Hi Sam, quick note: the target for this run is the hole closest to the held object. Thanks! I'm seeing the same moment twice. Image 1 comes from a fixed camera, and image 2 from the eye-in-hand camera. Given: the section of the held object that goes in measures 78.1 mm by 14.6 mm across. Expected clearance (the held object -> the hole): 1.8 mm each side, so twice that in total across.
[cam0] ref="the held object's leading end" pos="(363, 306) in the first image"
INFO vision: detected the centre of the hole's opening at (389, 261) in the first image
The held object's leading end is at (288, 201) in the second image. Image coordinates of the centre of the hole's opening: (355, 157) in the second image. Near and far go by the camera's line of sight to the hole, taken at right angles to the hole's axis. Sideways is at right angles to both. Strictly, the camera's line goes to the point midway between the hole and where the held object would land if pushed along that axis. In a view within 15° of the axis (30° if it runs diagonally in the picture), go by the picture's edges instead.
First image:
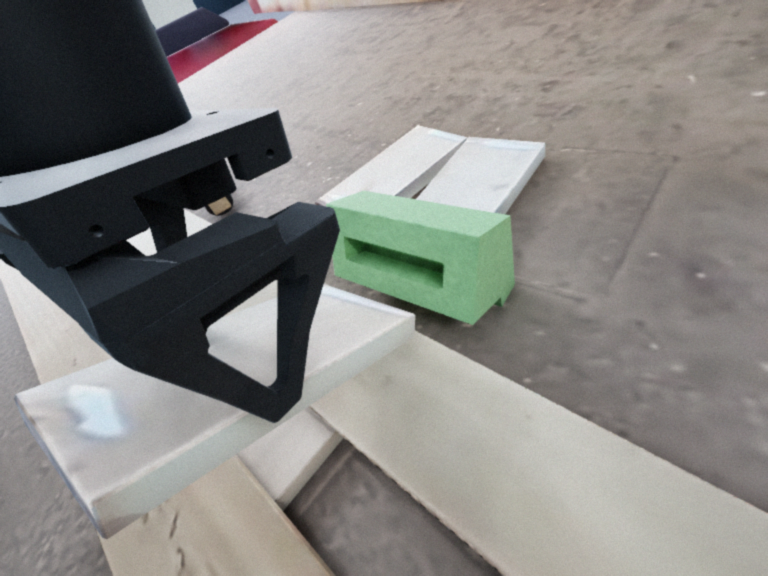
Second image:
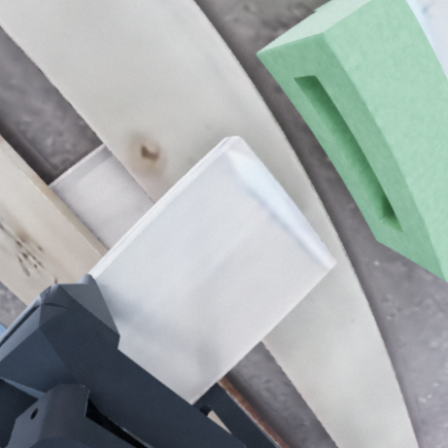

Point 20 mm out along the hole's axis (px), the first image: (369, 272)
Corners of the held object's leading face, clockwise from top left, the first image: (319, 281), (416, 313), (415, 337), (320, 301)
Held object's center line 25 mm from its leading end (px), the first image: (334, 321)
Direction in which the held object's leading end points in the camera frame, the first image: [0.62, -0.29, 0.73]
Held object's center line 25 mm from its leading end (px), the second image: (250, 238)
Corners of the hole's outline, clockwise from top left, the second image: (293, 77), (315, 75), (404, 233), (381, 222)
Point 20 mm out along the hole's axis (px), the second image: (322, 185)
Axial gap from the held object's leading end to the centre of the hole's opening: 32 mm
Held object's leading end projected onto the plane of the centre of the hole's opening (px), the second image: (337, 158)
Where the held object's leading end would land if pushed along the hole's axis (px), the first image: (394, 286)

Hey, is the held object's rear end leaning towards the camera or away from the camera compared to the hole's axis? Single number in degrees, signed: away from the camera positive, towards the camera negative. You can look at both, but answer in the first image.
-5.3

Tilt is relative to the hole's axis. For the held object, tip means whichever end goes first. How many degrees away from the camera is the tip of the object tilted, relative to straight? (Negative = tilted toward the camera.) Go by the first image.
5.3°

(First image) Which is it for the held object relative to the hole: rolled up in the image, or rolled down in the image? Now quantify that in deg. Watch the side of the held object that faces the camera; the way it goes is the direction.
1.5° up

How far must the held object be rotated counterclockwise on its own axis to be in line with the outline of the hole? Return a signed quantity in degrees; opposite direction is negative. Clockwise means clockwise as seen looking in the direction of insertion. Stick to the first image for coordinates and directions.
-1.5

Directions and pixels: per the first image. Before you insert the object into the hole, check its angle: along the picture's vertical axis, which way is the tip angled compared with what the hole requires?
Down

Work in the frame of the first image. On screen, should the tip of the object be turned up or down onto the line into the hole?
up

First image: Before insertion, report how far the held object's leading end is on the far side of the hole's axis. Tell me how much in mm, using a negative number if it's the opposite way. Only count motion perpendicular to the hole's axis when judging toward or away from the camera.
8

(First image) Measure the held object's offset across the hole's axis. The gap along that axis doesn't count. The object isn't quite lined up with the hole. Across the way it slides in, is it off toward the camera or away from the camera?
away

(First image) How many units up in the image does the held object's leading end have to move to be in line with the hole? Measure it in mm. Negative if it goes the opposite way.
16

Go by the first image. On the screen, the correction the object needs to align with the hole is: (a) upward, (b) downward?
(a) upward
